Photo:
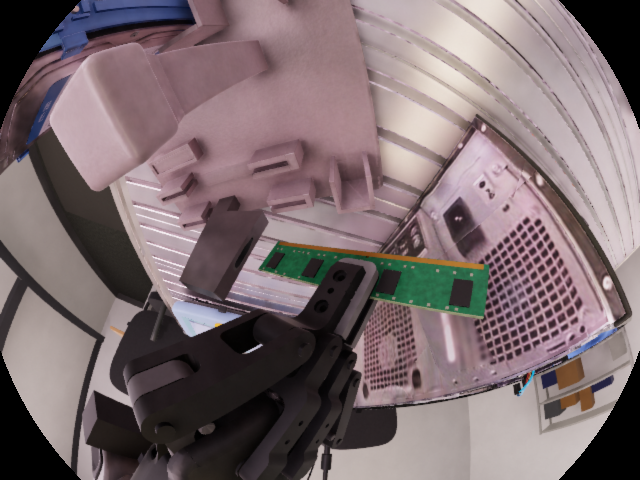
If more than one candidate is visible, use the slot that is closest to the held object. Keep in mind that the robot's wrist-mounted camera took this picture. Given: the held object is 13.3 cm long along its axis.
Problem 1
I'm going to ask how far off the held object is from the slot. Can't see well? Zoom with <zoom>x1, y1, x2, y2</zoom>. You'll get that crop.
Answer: <zoom>160, 180, 330, 350</zoom>
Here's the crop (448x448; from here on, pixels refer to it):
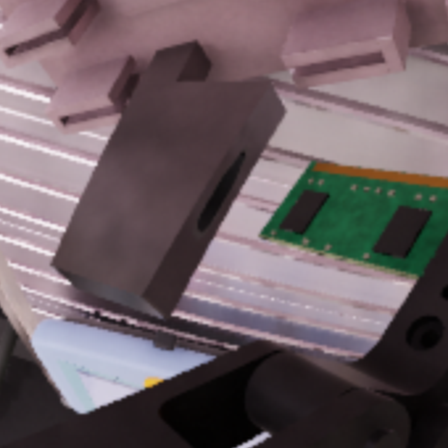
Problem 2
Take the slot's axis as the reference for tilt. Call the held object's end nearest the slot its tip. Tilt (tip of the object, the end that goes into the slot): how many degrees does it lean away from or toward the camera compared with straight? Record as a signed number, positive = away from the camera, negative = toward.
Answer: 15°
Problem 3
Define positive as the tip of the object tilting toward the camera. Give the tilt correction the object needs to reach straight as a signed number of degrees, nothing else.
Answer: 15
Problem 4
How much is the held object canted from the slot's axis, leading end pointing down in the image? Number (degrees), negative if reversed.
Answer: -3
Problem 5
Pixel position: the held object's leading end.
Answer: [286, 199]
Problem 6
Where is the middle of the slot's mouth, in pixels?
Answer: [222, 190]
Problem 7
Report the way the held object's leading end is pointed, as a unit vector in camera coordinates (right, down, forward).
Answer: [-0.79, -0.08, 0.61]
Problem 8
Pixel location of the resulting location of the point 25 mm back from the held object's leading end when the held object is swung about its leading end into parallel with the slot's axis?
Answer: [369, 209]
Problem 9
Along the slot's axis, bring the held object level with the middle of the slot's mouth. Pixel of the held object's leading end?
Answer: [227, 191]
